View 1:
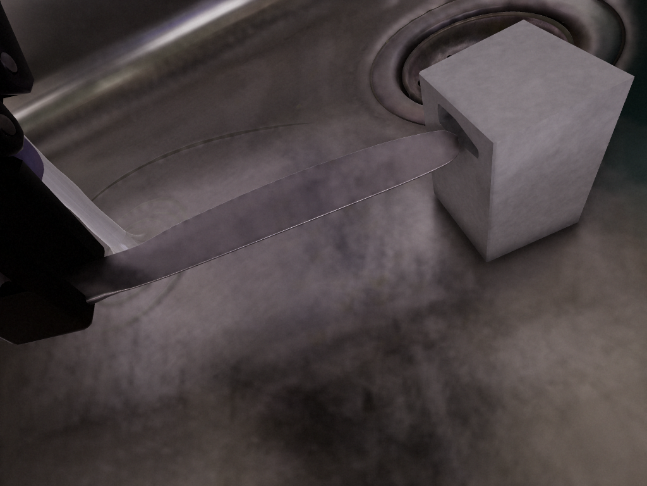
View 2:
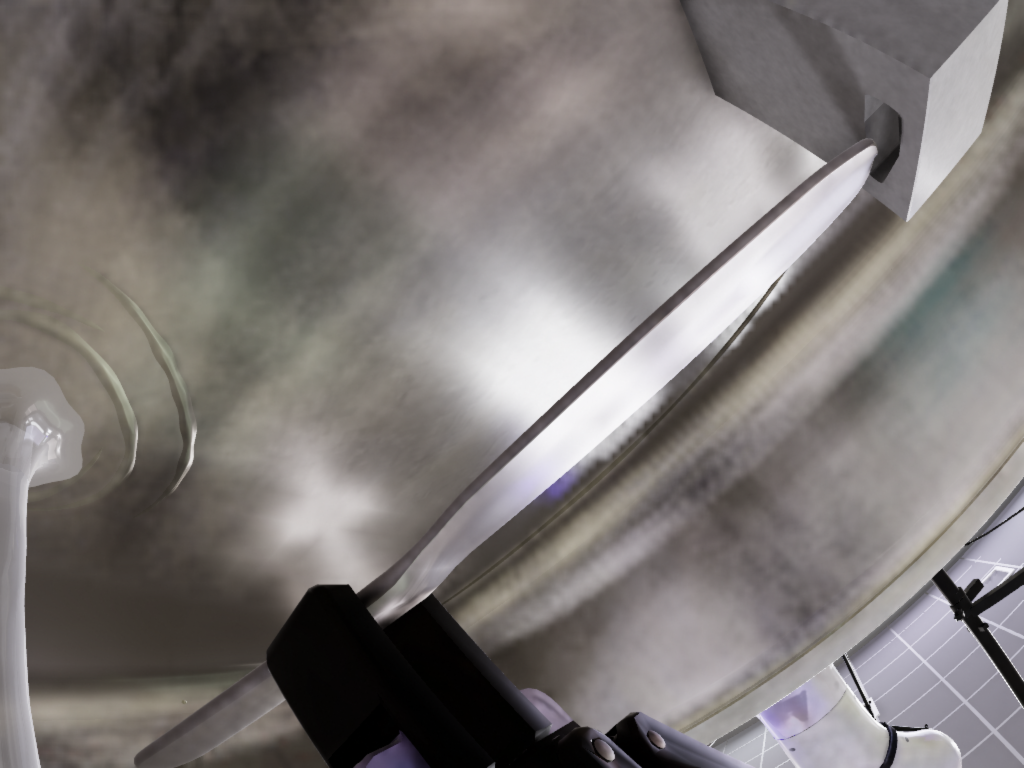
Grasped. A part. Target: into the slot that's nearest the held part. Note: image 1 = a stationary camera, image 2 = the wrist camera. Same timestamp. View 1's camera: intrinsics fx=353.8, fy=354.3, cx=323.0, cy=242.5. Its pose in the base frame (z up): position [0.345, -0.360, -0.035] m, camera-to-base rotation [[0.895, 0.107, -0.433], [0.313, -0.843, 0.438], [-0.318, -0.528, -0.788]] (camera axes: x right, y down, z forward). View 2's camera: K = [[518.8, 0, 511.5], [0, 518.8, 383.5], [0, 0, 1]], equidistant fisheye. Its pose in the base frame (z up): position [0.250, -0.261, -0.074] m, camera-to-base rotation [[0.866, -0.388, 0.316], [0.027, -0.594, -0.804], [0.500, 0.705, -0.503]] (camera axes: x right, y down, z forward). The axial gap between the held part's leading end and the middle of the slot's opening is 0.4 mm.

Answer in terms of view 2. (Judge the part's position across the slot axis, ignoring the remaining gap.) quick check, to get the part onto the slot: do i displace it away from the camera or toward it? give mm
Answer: toward the camera, 1.9 mm
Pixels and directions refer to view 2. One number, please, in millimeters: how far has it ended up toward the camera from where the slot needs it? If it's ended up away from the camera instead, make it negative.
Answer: -1.9 mm
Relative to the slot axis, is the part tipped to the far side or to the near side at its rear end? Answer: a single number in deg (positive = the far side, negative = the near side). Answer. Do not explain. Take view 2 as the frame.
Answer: -5
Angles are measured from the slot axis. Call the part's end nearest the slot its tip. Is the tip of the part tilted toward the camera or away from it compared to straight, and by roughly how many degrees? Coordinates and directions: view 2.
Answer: Away from the camera, 5°
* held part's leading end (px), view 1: [458, 138]
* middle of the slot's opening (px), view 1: [456, 131]
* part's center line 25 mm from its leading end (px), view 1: [365, 174]
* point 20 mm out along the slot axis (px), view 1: [384, 166]
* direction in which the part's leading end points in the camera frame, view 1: [0.93, -0.35, -0.10]
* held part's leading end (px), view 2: [875, 150]
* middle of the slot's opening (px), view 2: [881, 145]
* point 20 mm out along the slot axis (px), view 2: [807, 222]
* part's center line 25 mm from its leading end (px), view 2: [784, 245]
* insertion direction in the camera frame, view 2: [0.71, -0.67, -0.23]
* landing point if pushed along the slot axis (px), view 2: [876, 149]
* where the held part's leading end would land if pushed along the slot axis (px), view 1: [460, 137]
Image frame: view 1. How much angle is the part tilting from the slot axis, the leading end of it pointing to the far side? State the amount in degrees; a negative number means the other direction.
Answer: -1
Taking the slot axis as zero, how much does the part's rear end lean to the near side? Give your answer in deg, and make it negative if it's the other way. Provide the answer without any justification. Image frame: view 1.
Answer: -1
